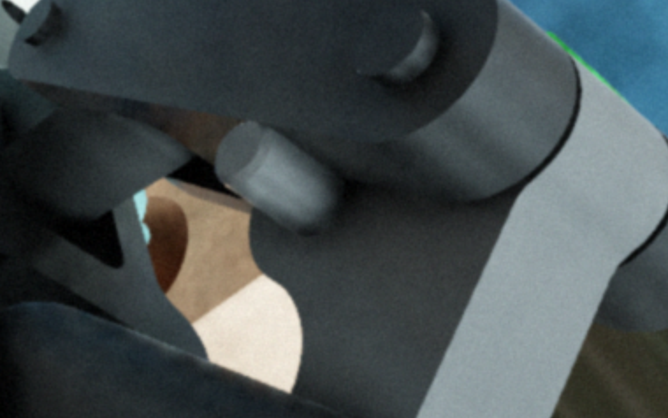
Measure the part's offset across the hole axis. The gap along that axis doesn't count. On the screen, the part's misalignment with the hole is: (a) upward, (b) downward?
(a) upward
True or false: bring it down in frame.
True
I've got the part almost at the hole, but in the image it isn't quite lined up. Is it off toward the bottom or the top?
top
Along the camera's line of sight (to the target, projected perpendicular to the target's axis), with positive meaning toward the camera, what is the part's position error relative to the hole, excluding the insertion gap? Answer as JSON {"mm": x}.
{"mm": 2}
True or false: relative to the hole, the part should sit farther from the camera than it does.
True
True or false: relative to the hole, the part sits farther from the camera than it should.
False
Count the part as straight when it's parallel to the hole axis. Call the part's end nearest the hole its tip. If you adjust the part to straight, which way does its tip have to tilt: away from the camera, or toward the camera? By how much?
Away from the camera, 5 degrees
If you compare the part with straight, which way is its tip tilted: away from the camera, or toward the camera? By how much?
Toward the camera, 5 degrees
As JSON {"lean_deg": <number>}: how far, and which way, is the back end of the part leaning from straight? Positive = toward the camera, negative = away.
{"lean_deg": -5}
